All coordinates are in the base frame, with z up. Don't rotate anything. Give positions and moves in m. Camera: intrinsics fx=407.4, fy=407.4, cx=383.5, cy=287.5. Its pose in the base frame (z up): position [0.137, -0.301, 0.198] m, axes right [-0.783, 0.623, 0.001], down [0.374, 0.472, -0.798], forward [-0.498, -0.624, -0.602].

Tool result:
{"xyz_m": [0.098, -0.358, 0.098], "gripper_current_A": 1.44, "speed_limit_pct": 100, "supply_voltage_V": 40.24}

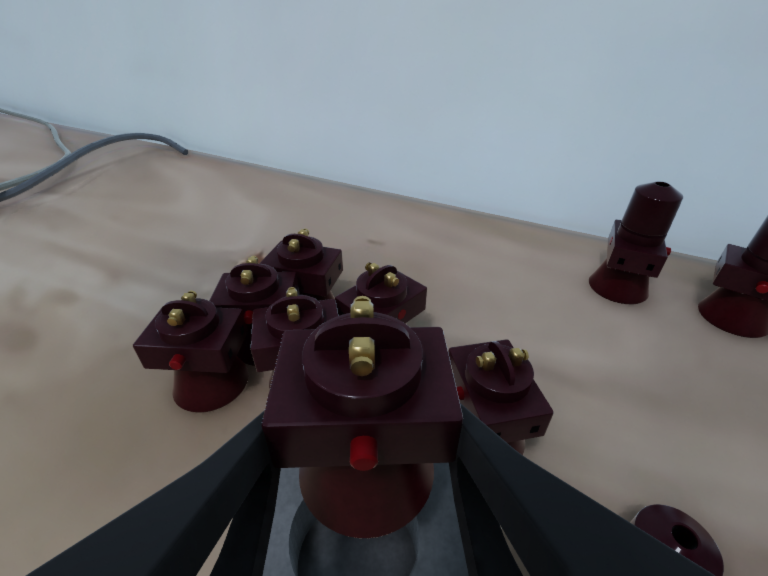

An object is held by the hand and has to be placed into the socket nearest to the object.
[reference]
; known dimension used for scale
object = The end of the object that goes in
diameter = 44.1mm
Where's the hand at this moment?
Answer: [0.098, -0.358, 0.098]
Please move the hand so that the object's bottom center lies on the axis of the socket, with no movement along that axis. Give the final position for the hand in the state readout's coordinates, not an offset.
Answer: [0.108, -0.353, 0.098]
